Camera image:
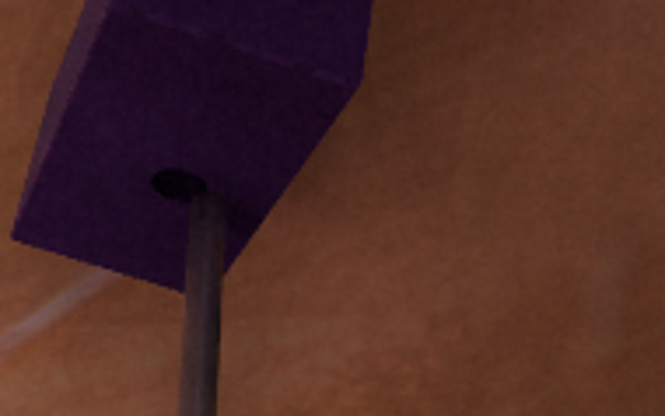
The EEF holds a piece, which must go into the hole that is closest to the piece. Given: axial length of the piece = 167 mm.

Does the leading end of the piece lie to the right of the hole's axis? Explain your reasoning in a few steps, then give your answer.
Leading end at (208, 198), hole at (179, 185)
Gap along the axis ≈ 1.6 mm
Pushed straight in, it lands at (210, 188)
Its miss has a component of 31.1 px right
Scale that way ≈ 7.75 px/mm
Offset = 31.1 / 7.75 = 4.0 mm
=> yes
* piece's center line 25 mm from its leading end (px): (200, 371)
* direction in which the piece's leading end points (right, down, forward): [0.05, -0.85, 0.53]
